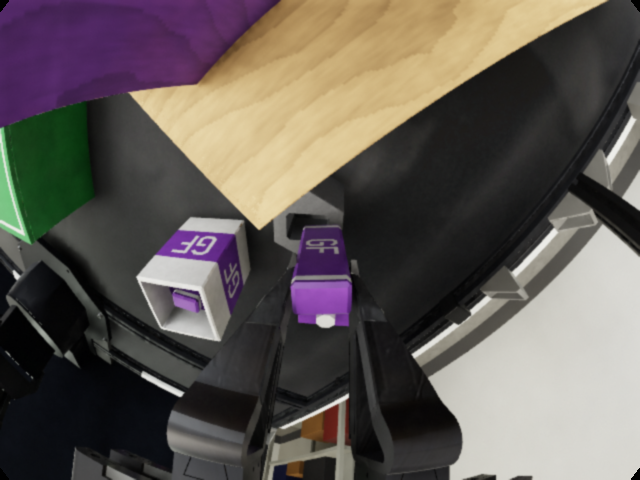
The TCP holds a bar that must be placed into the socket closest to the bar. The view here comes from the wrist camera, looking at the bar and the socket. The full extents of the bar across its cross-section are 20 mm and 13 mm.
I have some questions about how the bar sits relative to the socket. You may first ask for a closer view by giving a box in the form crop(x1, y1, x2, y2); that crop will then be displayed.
crop(220, 180, 390, 350)
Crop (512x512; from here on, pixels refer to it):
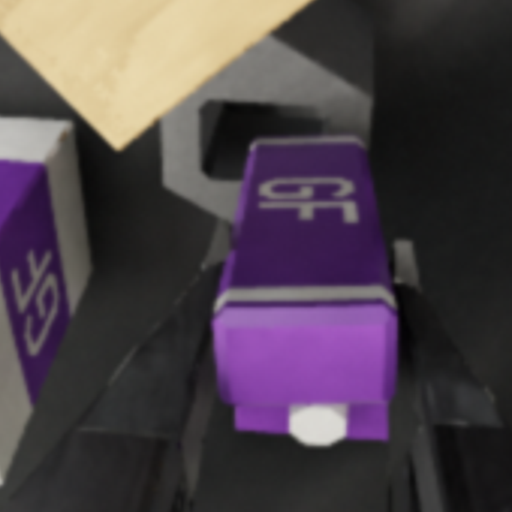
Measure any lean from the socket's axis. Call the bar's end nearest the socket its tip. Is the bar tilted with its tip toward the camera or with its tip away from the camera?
It's tilted 12° with its tip away from the camera.
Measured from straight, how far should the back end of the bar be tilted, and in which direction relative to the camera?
12°, away from the camera
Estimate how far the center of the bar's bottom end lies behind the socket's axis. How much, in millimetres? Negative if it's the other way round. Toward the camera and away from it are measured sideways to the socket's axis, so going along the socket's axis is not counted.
-1.8
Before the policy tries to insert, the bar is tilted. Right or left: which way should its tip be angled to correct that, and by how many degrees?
Right, 2 degrees
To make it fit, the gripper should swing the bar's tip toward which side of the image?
Right
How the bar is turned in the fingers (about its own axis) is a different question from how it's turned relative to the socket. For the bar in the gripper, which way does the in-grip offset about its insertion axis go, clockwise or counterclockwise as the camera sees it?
counterclockwise
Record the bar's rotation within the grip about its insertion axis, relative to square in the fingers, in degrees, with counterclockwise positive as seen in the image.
+7°
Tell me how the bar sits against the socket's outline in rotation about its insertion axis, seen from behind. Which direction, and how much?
Counterclockwise, 5 degrees
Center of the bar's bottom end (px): (308,167)
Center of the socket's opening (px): (263,144)
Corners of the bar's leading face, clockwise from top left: (251,133), (363,131), (363,199), (254,201)
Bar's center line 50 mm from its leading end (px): (306,303)
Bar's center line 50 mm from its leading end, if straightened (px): (282,363)
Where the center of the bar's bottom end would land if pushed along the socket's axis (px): (311,144)
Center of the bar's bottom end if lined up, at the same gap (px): (258,166)
